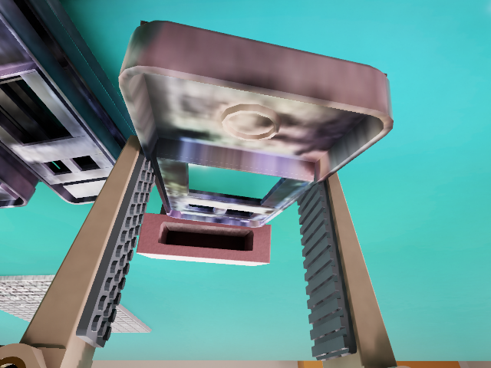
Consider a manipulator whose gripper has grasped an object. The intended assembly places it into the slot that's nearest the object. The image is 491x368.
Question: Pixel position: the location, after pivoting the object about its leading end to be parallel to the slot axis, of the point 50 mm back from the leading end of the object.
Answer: [221, 190]
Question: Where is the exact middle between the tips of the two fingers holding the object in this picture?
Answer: [233, 165]
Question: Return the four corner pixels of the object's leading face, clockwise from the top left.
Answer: [176, 199], [255, 209], [254, 227], [173, 217]
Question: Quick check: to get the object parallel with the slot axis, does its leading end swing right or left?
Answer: Right
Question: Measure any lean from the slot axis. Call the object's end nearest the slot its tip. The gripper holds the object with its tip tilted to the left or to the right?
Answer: The tip is tilted to the left.
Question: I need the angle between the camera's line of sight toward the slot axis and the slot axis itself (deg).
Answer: 7 deg
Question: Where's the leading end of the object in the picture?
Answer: [215, 213]
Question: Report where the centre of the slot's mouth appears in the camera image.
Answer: [207, 236]
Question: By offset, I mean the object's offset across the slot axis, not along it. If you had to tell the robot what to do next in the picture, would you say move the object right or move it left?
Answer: I'd say move it left.
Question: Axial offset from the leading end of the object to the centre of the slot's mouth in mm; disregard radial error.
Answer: Hard to tell from nearly end-on: roughly 0 to 5 mm. A look from the side would help.
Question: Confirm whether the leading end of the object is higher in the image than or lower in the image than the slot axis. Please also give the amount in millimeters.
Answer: Higher, 13.9 mm
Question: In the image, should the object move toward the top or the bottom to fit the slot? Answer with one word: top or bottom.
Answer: bottom
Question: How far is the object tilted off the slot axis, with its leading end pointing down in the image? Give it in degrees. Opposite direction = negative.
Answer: 1
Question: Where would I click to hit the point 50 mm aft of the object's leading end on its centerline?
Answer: [225, 189]
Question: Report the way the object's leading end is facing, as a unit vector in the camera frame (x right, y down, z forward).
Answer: [-0.18, 0.31, 0.93]
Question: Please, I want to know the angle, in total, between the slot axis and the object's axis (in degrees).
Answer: 2 deg
